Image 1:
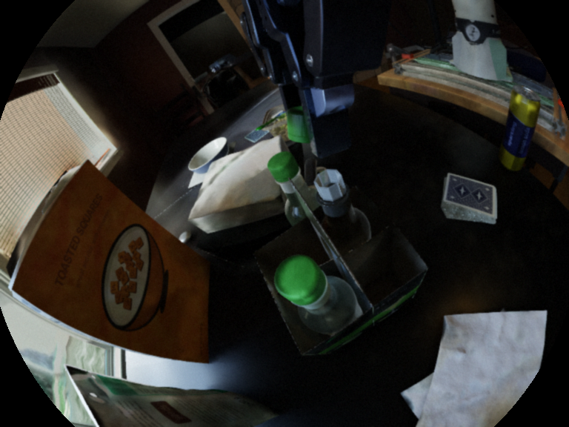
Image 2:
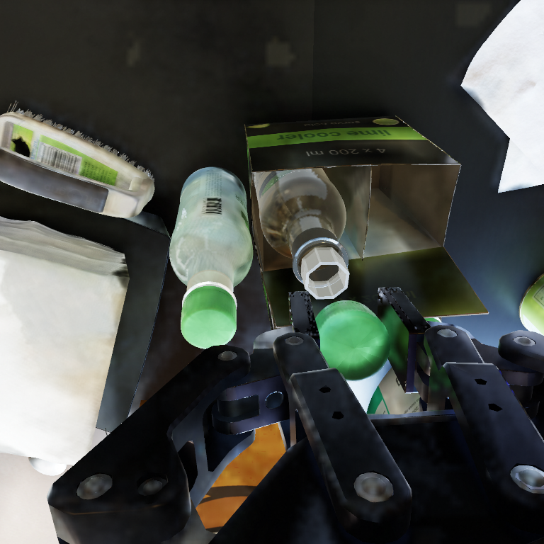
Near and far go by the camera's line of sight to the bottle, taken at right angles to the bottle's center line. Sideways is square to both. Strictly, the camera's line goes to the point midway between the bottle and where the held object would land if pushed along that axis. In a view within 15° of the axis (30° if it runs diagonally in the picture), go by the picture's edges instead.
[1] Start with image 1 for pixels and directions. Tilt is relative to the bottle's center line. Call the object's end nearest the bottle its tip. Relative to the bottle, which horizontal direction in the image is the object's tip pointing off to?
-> Left

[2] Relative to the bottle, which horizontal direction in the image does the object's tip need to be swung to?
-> Right

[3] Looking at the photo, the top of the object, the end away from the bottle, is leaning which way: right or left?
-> right

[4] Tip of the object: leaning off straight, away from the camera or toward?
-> Toward

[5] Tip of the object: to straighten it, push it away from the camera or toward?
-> Away
